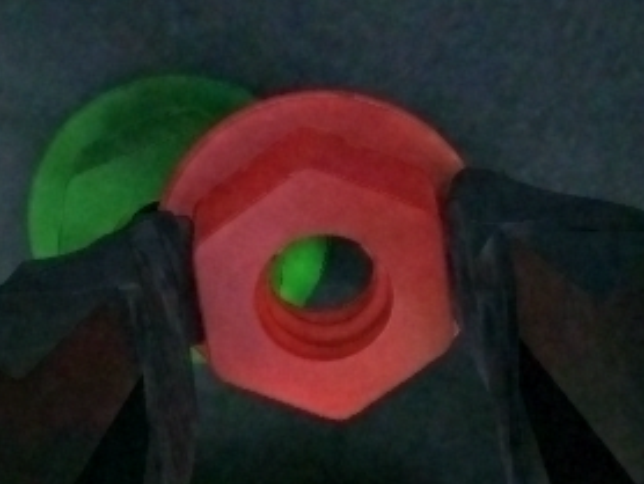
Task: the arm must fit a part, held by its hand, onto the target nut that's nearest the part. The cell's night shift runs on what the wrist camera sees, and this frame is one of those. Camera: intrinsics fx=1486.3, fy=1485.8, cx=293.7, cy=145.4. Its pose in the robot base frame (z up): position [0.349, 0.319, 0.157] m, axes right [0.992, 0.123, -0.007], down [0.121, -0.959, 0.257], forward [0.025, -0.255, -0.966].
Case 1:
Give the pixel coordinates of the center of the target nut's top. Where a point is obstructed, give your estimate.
(170, 256)
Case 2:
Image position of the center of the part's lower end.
(320, 245)
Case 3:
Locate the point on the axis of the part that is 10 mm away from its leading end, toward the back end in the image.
(323, 285)
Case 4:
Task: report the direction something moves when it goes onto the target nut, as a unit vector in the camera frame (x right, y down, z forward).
[0.01, -0.26, 0.97]
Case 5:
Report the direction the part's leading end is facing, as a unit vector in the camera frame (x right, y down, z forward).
[-0.01, -0.32, 0.95]
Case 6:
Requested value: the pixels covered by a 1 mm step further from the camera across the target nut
9.0
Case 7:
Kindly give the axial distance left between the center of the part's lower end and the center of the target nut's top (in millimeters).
1.5 mm
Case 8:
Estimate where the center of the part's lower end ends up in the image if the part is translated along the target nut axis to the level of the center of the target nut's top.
(319, 241)
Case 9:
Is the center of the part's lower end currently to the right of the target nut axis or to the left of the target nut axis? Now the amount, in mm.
right, 15.4 mm
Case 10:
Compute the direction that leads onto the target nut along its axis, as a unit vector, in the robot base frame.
[0.00, 0.00, -1.00]
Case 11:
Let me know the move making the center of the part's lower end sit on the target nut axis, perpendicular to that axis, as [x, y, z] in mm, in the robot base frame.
[-15.4, -3.6, 0.0]
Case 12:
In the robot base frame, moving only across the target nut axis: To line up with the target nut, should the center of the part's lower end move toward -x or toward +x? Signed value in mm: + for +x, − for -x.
-15.4
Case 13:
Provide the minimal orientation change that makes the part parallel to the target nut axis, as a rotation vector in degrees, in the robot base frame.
[-4, -2, 0]
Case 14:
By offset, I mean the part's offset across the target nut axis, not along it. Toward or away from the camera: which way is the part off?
Toward the camera
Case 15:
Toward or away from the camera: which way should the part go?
Away from the camera
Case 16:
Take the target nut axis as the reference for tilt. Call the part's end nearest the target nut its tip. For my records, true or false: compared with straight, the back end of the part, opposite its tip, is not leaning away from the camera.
False
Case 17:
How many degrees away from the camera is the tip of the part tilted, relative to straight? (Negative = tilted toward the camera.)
-4°
